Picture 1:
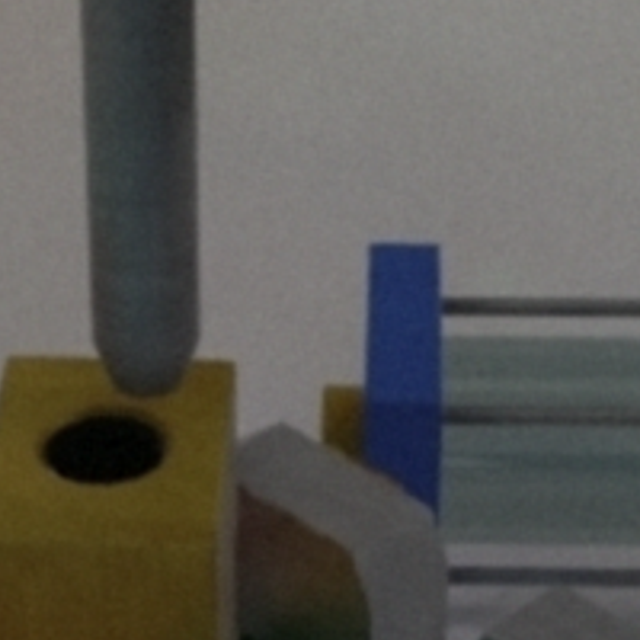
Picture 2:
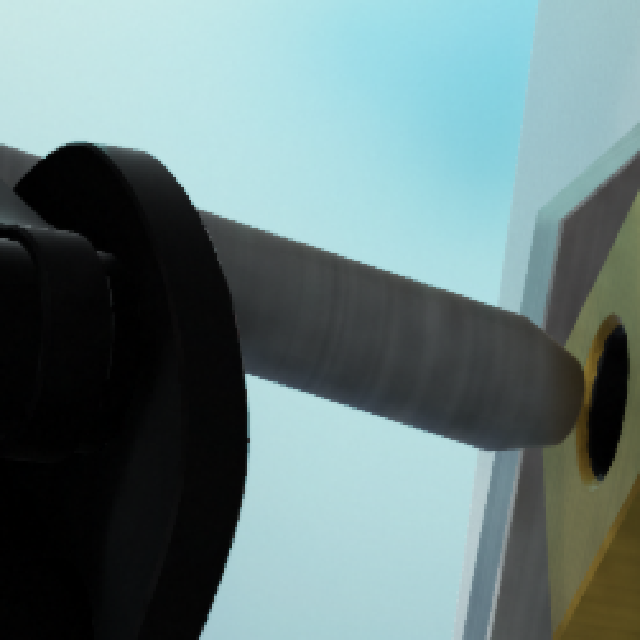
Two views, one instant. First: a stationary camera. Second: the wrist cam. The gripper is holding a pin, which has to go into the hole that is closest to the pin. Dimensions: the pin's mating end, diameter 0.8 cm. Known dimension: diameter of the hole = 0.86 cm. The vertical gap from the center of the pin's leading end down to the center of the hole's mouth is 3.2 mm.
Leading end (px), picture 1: (147, 387)
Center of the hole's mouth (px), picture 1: (105, 445)
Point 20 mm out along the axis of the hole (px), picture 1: (87, 209)
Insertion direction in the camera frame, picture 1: [0.01, 0.83, 0.56]
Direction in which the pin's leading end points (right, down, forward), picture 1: [-0.01, 0.92, 0.39]
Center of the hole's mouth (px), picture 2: (604, 402)
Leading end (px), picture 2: (567, 403)
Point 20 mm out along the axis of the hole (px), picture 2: (273, 336)
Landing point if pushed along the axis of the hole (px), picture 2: (621, 414)
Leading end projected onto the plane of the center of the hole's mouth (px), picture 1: (149, 422)
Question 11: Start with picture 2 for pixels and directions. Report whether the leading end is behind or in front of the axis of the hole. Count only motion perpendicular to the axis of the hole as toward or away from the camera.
In front
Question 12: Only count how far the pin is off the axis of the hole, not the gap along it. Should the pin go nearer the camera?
No
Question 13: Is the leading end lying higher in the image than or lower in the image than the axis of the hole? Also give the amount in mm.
0 mm
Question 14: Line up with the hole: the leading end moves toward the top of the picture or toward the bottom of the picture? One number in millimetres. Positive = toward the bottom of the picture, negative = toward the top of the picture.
0
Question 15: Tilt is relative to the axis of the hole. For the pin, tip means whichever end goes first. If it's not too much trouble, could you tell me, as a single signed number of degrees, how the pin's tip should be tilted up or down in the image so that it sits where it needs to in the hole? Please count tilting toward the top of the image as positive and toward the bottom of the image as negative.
+6.3°
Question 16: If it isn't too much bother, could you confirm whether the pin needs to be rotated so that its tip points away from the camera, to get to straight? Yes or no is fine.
No
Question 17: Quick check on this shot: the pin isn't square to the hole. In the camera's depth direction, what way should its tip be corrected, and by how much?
Toward the camera, 8.9°
